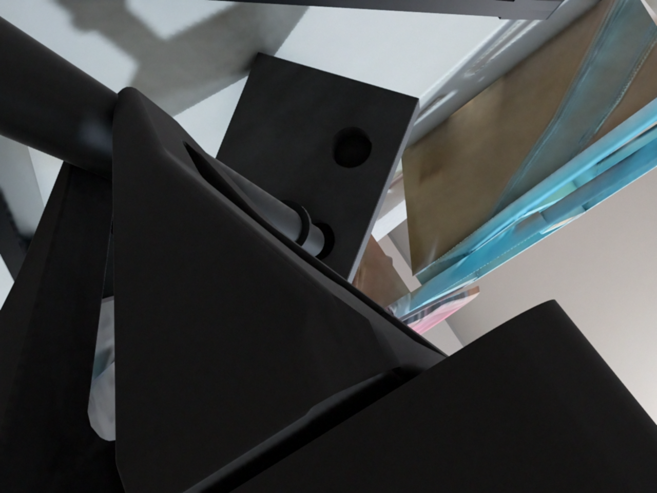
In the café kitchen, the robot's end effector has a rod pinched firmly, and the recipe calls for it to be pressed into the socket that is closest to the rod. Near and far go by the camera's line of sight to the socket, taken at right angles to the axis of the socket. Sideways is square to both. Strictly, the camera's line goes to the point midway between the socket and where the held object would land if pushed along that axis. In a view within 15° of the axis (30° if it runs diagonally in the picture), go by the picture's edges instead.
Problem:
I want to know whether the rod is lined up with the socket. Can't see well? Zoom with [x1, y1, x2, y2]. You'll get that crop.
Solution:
[230, 170, 350, 290]
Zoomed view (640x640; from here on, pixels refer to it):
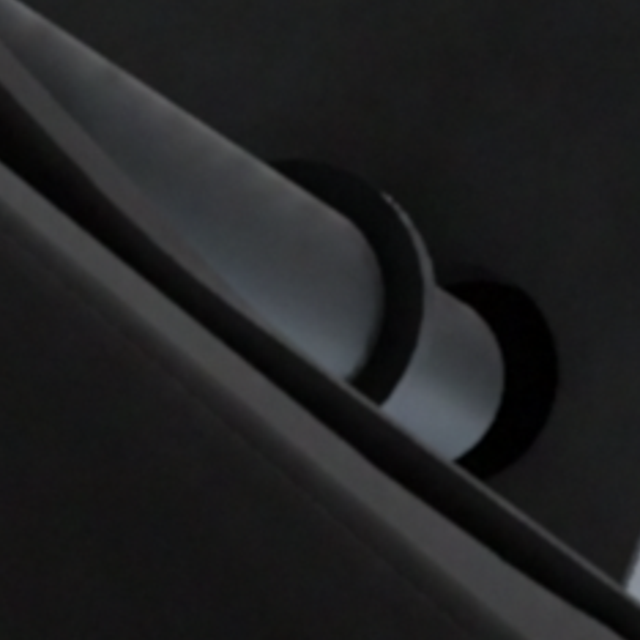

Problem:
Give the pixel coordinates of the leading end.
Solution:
(418, 380)

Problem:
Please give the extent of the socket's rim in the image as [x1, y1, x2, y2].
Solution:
[337, 262, 557, 486]

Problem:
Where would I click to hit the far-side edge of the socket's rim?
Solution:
(348, 326)

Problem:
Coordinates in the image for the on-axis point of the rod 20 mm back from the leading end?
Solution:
(329, 333)

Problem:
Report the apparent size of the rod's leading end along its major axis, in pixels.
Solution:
178

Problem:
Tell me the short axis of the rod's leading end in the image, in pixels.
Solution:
164

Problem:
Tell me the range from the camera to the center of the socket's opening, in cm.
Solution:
20.5 cm

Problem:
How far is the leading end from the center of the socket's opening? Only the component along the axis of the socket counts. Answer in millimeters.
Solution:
6 mm

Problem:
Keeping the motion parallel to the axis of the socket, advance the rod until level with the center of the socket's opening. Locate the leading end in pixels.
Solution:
(435, 389)

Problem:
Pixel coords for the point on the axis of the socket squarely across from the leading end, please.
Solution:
(429, 364)

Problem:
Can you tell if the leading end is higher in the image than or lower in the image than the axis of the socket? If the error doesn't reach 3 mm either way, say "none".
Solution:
none

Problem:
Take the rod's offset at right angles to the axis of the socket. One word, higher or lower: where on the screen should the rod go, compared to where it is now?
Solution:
higher

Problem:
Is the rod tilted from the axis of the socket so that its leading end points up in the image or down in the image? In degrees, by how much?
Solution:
1° down

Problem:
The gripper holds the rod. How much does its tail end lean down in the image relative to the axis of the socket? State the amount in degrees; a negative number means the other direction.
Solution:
-1
